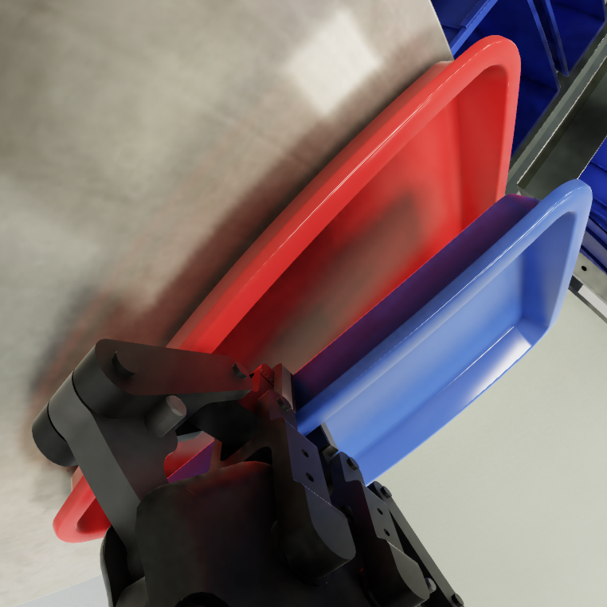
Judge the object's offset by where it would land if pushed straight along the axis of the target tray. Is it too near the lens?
No
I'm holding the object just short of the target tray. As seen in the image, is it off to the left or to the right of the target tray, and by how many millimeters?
To the right, 1.5 mm
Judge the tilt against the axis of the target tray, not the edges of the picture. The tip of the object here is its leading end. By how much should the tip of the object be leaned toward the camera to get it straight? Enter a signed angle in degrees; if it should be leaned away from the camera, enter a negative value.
7°
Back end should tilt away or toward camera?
away
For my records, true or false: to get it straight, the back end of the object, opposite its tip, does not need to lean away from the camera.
False
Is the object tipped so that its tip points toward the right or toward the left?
Its tip points toward the right.
